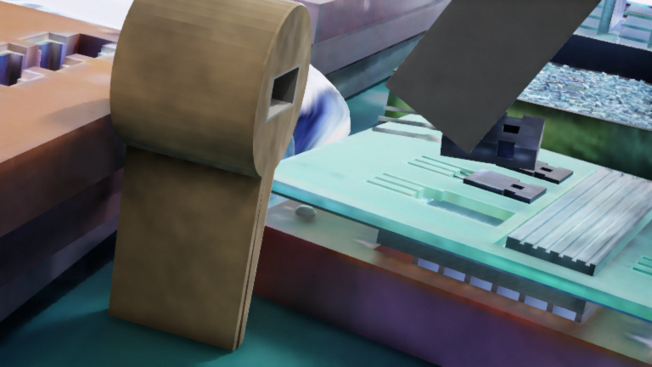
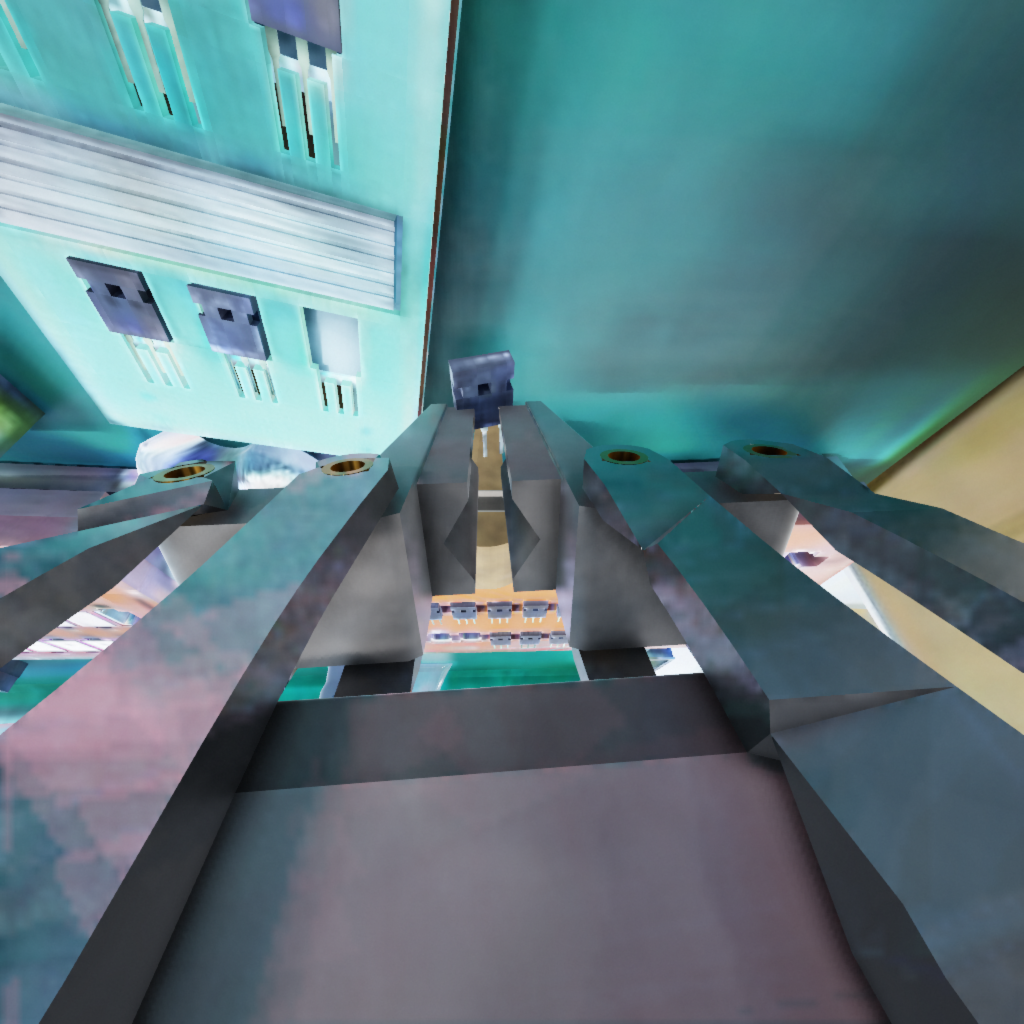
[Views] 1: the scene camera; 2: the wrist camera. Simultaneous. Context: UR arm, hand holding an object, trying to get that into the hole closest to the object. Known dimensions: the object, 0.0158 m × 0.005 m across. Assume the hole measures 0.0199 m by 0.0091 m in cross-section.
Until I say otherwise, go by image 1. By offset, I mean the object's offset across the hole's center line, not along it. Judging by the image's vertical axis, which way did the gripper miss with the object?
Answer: Down
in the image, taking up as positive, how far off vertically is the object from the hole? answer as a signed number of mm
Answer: -0.8 mm
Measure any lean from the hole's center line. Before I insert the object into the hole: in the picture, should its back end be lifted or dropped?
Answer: Dropped
